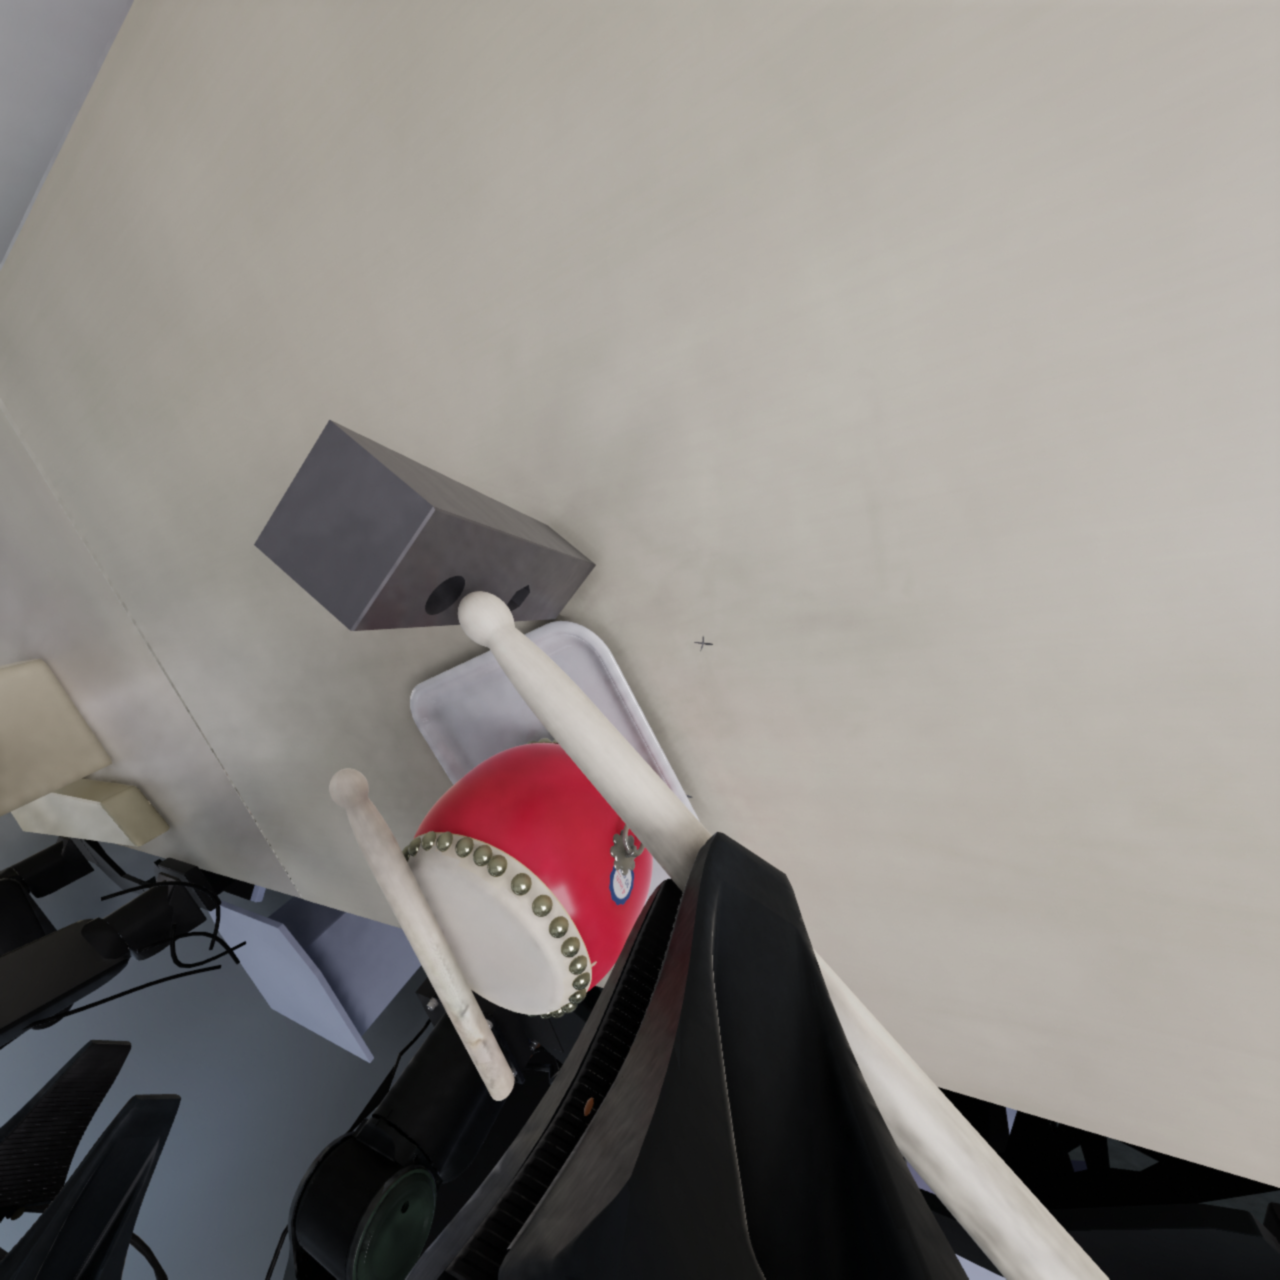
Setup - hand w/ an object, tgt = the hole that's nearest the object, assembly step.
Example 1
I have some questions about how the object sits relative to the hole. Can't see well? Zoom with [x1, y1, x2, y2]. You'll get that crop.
[380, 490, 580, 690]
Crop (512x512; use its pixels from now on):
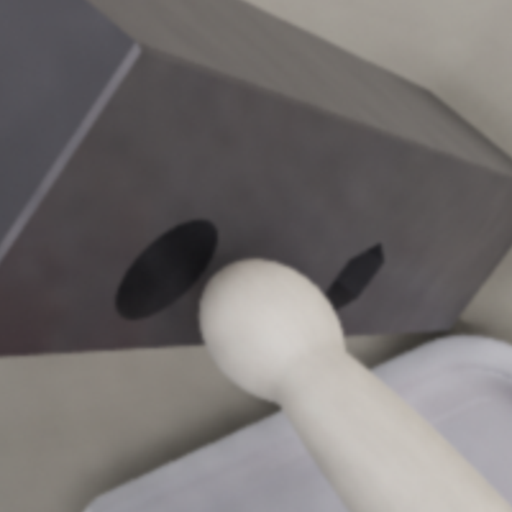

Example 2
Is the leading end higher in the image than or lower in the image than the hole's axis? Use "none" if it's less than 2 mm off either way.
higher

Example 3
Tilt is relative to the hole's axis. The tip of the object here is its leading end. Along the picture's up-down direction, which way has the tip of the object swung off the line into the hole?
Upward

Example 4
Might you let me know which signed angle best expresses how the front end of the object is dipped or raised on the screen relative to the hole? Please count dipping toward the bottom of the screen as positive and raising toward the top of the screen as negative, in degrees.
-7.5°

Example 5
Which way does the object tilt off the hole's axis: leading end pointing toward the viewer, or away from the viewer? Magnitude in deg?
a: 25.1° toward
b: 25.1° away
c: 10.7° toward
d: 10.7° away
d

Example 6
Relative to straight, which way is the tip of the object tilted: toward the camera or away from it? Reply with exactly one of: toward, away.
away
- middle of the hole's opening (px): (168, 270)
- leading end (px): (225, 276)
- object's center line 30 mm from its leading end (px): (374, 449)
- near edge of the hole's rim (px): (143, 250)
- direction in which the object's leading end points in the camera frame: [-0.67, -0.68, 0.29]
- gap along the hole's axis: 5.8 mm
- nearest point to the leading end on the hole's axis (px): (203, 300)
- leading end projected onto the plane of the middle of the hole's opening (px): (190, 246)
